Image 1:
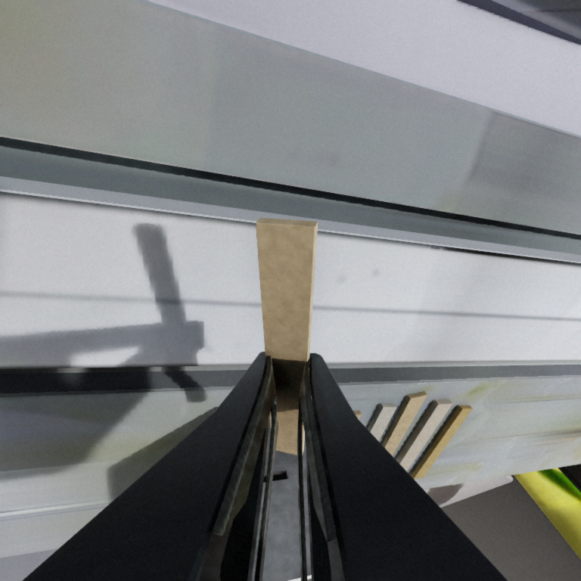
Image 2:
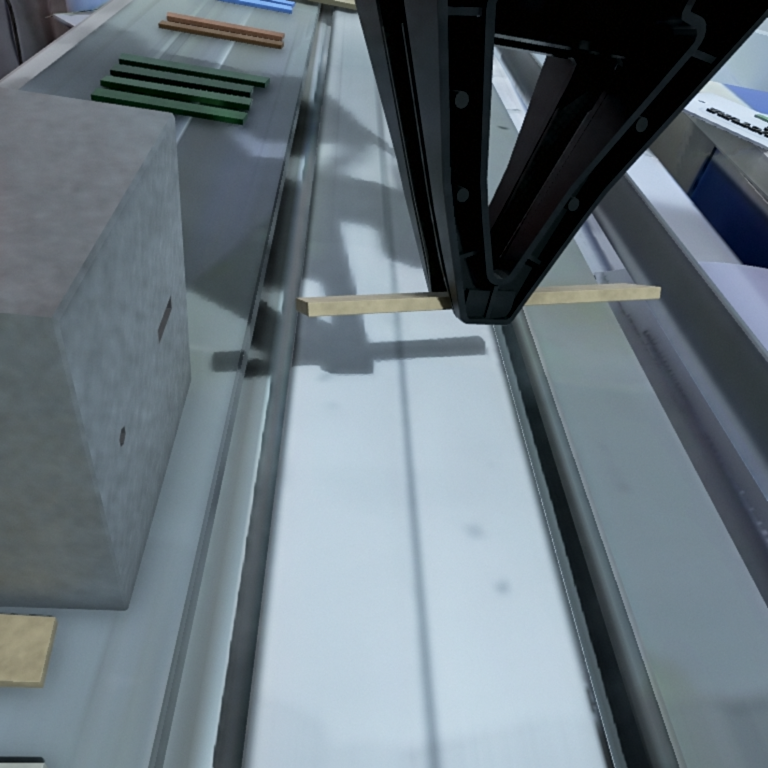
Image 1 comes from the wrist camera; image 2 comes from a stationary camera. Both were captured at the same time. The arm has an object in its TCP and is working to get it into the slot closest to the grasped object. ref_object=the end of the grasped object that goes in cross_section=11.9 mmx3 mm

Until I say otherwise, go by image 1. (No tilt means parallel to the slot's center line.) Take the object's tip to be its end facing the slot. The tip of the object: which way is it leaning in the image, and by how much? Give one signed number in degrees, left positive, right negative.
-11°
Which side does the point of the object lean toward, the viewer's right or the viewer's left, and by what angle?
The viewer's right, 11°
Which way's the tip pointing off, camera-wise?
Away from the camera.
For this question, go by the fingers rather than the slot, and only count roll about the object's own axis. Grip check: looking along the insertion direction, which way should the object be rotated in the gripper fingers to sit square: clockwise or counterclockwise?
Counterclockwise
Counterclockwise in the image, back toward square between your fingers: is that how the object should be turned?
Yes
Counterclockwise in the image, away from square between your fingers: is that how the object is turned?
No
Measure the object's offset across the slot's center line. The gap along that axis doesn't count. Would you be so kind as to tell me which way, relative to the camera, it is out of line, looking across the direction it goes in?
Toward the camera
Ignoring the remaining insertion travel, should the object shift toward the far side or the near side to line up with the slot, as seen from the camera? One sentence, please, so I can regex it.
It should shift toward the far side.
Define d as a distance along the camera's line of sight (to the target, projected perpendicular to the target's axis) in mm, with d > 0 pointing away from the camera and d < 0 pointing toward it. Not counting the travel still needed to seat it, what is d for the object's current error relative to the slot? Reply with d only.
-6.0
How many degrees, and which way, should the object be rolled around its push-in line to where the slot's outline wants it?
30° counterclockwise.
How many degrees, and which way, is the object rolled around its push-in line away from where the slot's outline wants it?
30° clockwise.
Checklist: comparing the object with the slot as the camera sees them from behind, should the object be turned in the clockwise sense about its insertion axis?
No
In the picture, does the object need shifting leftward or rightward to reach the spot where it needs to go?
It needs shifting leftward.
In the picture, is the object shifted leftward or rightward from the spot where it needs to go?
It's shifted rightward.
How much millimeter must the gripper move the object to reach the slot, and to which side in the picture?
2.4 mm to the left
